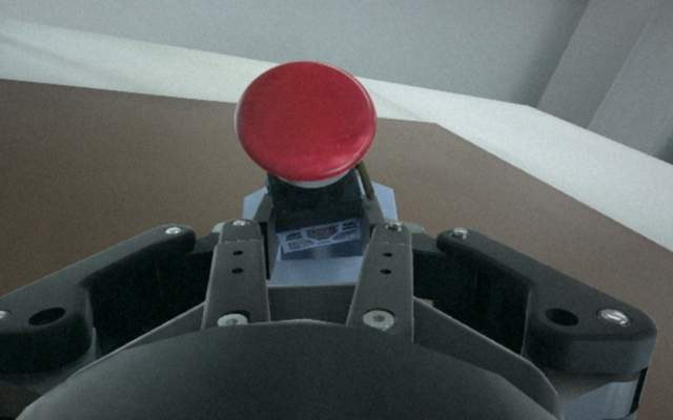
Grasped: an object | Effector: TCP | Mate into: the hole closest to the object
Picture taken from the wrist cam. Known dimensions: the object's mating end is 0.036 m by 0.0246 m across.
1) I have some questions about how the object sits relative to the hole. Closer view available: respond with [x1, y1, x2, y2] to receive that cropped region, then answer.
[190, 10, 490, 310]
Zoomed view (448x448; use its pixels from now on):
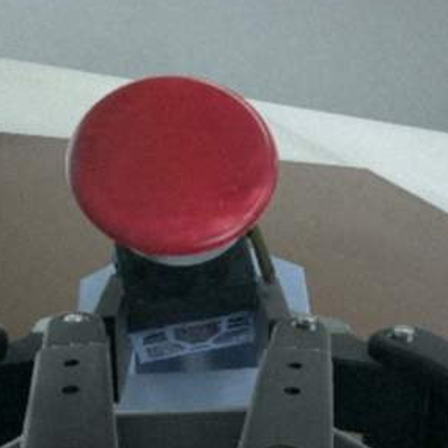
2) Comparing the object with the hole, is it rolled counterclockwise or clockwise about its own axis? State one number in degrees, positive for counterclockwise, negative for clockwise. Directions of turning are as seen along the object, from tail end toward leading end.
9
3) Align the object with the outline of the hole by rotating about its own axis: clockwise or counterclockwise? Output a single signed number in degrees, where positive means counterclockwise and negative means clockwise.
-9
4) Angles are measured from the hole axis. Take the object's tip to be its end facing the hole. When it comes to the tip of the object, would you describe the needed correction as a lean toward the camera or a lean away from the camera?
Toward
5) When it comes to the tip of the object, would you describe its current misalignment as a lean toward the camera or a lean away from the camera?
Away
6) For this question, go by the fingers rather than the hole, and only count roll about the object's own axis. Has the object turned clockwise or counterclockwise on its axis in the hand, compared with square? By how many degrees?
10 degrees counterclockwise
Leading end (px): [191, 318]
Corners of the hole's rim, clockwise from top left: [127, 290], [257, 283], [265, 367], [122, 375]
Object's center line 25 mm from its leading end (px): [185, 281]
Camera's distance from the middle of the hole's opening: 18.4 cm
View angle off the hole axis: 32 degrees
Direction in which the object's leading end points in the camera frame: [0.02, 0.42, 0.91]
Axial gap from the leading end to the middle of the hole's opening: 4.4 mm
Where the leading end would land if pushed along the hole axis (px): [192, 326]
